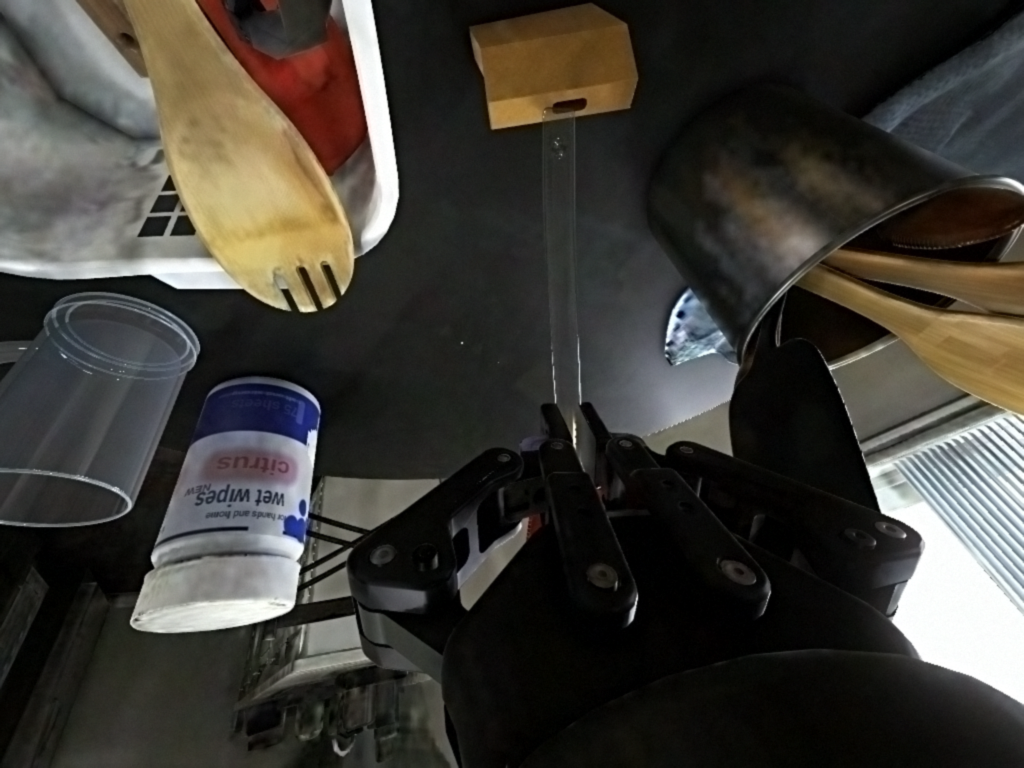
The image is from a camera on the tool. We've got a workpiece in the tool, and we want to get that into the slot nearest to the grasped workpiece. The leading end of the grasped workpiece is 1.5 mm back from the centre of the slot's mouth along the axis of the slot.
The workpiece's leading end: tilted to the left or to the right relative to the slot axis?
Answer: Right
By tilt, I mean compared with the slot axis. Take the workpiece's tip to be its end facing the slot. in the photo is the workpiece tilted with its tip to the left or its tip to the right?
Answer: right
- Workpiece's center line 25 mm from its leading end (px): x=559, y=158
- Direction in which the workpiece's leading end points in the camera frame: [-0.01, -0.99, 0.10]
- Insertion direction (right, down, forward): [-0.12, -0.98, 0.18]
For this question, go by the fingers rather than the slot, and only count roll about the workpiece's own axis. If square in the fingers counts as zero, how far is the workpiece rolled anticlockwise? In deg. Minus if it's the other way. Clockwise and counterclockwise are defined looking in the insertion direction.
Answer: -1
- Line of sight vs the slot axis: 45 degrees
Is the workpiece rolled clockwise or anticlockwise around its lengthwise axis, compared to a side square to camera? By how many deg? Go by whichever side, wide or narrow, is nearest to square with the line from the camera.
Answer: 12 degrees clockwise
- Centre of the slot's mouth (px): x=569, y=106
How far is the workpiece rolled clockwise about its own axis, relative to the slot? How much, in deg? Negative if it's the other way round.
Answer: 7
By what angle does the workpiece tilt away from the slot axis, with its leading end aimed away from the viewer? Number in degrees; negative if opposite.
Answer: -2
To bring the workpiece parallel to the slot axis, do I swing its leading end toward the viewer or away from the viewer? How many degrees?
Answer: 2 degrees away
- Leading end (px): x=558, y=110
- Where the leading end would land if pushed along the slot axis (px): x=558, y=108
